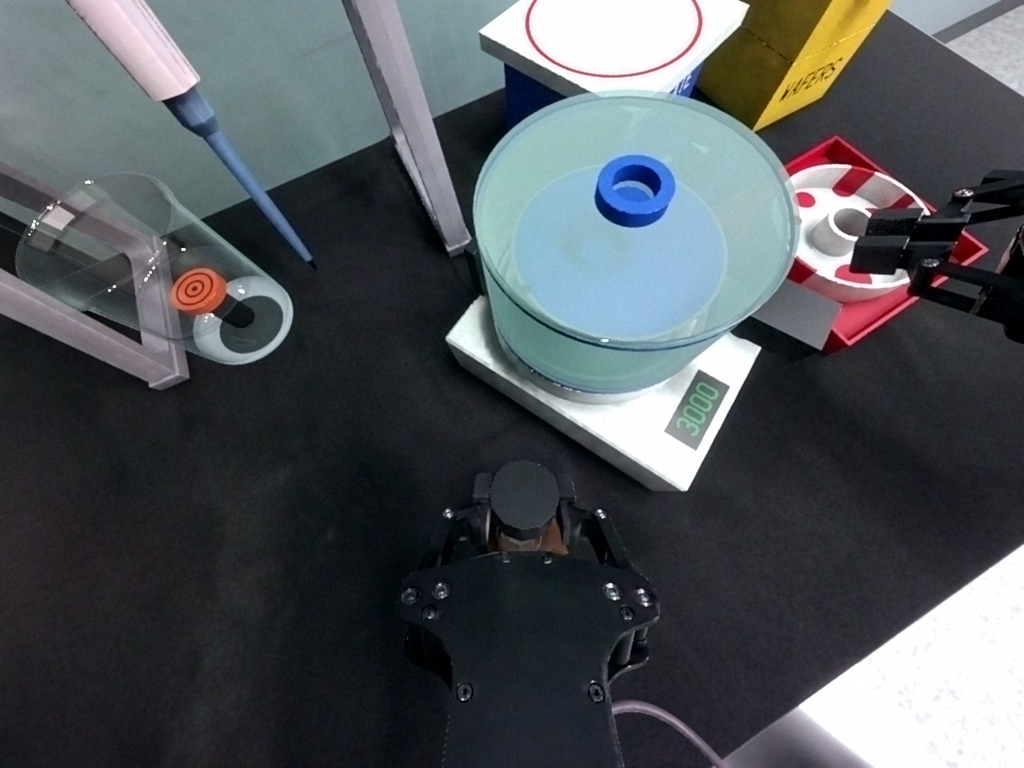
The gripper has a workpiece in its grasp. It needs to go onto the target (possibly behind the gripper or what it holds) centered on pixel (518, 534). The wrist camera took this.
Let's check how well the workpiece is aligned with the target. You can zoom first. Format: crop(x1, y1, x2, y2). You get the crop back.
crop(440, 410, 640, 610)
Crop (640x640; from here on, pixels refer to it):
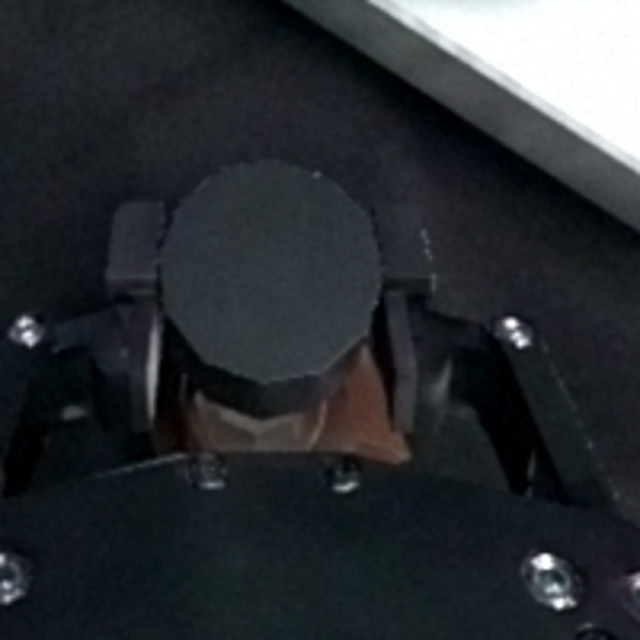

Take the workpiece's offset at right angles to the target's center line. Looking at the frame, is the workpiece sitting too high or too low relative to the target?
Too high

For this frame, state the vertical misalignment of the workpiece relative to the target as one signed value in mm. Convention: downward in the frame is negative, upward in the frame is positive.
+15.1 mm

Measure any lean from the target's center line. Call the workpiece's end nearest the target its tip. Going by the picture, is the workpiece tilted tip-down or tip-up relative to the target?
tip-down

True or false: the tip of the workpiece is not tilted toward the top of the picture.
True

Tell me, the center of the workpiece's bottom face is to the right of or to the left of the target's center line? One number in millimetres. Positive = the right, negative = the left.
2.8

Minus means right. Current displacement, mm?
-2.8 mm
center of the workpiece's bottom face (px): (266, 311)
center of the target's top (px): (252, 399)
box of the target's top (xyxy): [183, 324, 322, 476]
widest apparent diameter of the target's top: 152 px
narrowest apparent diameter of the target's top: 139 px
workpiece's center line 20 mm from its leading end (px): (269, 269)
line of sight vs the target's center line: 7°
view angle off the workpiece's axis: 18°
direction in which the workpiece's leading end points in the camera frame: [0.00, 0.61, 0.79]

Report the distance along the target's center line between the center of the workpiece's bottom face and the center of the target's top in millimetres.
Hard to tell when looking along the axis: about 6 to 28 mm. A look from the side would settle it.
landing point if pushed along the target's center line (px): (267, 308)
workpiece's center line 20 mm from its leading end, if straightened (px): (263, 317)
